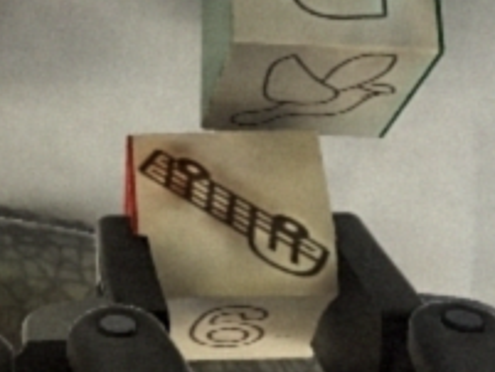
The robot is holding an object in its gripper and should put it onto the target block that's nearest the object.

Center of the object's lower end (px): [213, 173]
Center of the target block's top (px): [312, 94]
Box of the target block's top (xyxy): [199, 40, 446, 140]
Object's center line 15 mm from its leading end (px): [221, 251]
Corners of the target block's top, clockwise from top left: [230, 40], [446, 51], [382, 140], [199, 130]
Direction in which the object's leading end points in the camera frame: [0.00, -0.88, 0.47]
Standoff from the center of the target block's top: 6.1 mm
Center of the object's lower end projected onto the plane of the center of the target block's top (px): [213, 141]
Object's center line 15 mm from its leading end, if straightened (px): [215, 254]
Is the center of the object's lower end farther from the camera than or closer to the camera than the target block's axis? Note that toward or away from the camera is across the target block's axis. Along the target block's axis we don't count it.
Farther
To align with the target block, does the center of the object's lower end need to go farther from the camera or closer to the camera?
Closer
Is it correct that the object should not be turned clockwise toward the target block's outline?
No
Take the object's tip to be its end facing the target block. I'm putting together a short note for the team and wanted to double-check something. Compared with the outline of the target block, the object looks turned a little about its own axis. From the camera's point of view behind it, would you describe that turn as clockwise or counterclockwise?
Counterclockwise
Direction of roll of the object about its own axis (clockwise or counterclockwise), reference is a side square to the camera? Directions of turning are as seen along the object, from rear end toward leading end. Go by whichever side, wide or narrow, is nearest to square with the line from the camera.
Clockwise
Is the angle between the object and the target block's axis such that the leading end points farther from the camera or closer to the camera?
Farther
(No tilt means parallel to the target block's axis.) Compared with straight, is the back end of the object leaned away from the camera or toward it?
Toward the camera
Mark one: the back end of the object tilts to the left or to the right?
right
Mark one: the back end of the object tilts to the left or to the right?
right
